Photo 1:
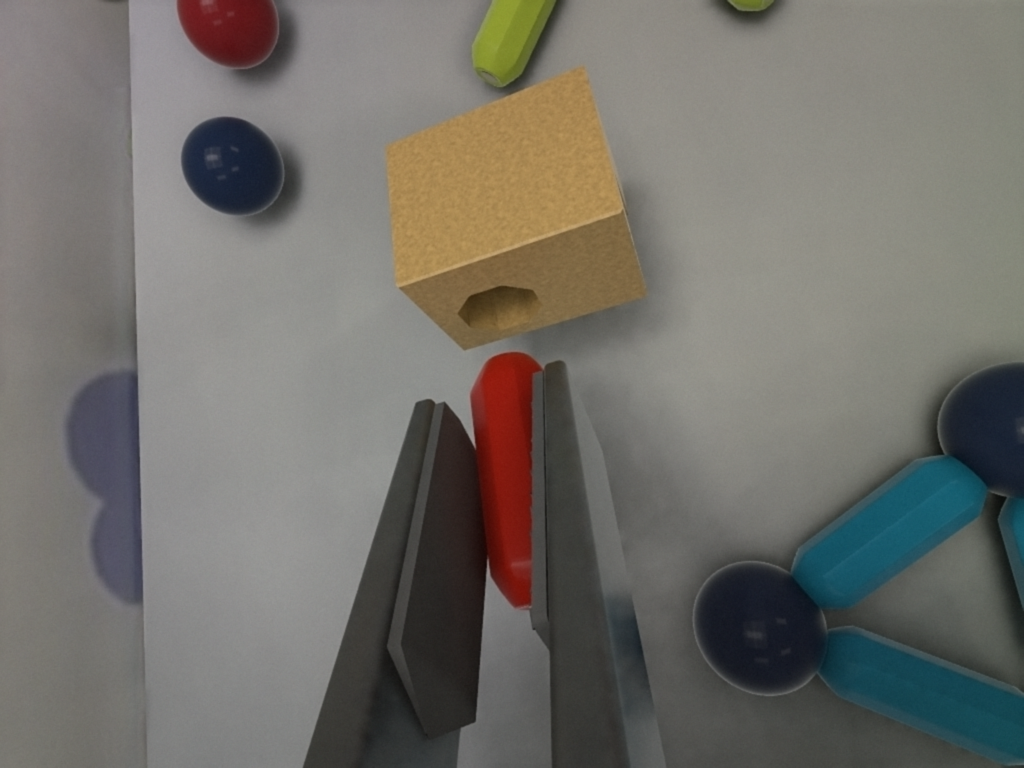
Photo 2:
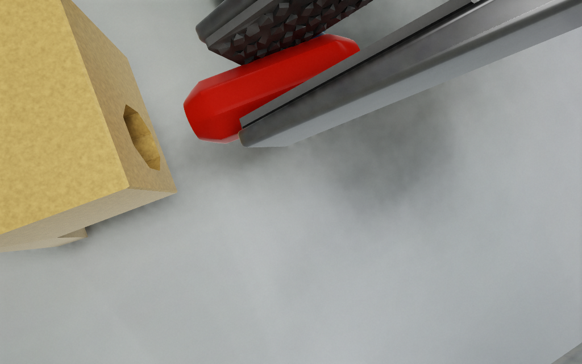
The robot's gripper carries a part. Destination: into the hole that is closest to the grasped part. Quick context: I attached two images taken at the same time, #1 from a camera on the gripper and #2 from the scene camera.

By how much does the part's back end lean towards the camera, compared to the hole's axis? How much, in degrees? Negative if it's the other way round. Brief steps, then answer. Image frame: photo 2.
Leading end at [192, 121]
30 mm back along its center line: [290, 84]
If it were straight, that would be at [290, 87]
The difference has a component of 1.0 px nearer to the camera
At about 0.72 px/mm, that's 1.0 / 0.72 = 1.4 mm
Its back end leans asin(1.4 / 30) = 3° that way, so its leading end points further from the camera
Answer: 3

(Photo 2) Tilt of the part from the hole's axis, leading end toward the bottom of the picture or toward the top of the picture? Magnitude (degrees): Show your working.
Leading end at [192, 121]
30 mm back along its center line: [290, 84]
If it were straight, that would be at [290, 87]
The difference has a component of 2.9 px toward the top of the picture
At about 3.61 px/mm, that's 2.9 / 3.61 = 0.8 mm
Its back end leans asin(0.8 / 30) = 2° that way, so its leading end points toward the bottom of the picture
Answer: 2° down
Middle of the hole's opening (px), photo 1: [500, 309]
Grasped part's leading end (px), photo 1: [508, 364]
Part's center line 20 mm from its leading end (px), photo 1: [521, 448]
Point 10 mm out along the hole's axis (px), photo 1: [506, 348]
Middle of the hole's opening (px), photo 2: [143, 138]
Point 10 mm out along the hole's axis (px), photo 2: [178, 126]
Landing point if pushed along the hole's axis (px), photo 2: [143, 138]
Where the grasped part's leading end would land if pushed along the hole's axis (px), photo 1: [500, 309]
